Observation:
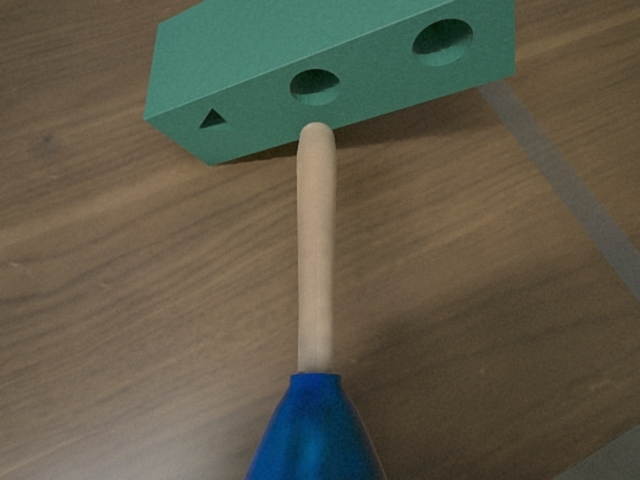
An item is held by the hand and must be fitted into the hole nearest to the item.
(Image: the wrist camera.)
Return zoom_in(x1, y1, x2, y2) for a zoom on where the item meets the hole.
zoom_in(110, 0, 410, 300)
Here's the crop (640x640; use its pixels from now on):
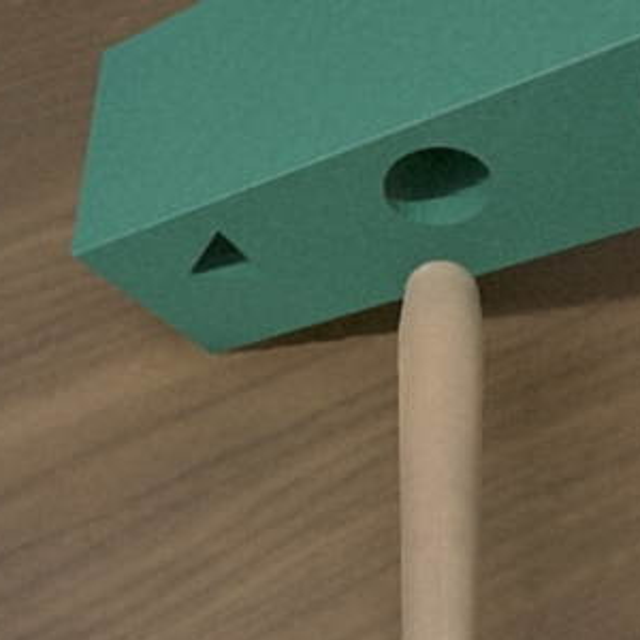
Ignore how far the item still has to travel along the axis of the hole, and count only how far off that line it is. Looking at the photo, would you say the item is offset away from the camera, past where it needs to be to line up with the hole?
Yes
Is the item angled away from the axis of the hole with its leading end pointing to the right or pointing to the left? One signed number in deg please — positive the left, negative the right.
-1
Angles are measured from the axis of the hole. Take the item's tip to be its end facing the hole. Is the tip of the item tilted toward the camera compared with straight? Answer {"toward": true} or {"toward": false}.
{"toward": false}
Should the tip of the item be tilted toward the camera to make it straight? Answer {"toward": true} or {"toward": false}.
{"toward": true}
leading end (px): (441, 276)
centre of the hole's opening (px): (438, 188)
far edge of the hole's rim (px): (439, 225)
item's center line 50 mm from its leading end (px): (440, 503)
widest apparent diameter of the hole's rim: 110 px
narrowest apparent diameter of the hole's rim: 78 px
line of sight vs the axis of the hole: 49°
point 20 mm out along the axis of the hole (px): (440, 270)
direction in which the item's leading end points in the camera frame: [0.00, -0.91, 0.40]
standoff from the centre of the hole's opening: 18.7 mm
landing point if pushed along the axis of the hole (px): (439, 201)
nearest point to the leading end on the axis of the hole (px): (440, 264)
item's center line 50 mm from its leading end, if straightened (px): (447, 509)
